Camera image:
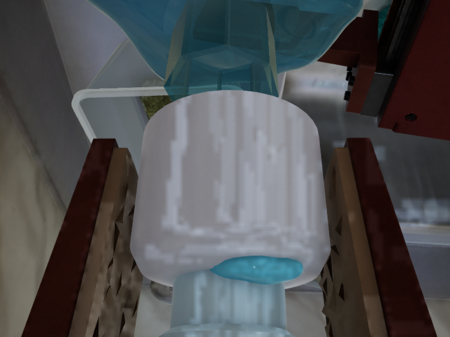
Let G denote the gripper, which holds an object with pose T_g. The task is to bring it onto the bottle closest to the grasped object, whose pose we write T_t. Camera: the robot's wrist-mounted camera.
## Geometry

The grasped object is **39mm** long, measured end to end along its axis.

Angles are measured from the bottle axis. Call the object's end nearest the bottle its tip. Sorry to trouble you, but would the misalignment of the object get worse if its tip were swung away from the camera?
No

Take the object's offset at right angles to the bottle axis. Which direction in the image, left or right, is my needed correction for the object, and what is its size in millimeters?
Left, 2.2 mm

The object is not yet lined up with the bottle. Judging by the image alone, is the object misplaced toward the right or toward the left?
Toward the right

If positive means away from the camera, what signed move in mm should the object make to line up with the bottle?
+6.6 mm

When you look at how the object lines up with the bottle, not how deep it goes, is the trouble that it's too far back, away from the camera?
No
